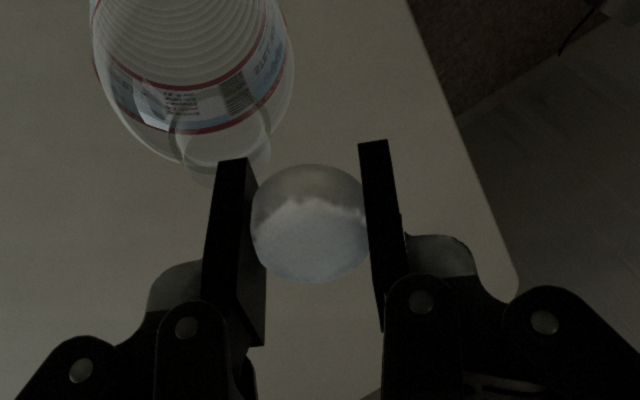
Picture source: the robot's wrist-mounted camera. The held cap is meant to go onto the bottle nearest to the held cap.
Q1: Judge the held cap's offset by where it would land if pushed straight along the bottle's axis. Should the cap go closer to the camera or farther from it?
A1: Closer
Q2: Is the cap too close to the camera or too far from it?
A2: Too far
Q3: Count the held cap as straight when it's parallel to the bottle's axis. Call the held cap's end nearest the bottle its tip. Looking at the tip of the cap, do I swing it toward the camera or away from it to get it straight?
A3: Toward
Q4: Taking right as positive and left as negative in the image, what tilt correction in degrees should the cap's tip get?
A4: -16°
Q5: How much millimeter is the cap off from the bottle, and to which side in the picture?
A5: 14.1 mm to the right
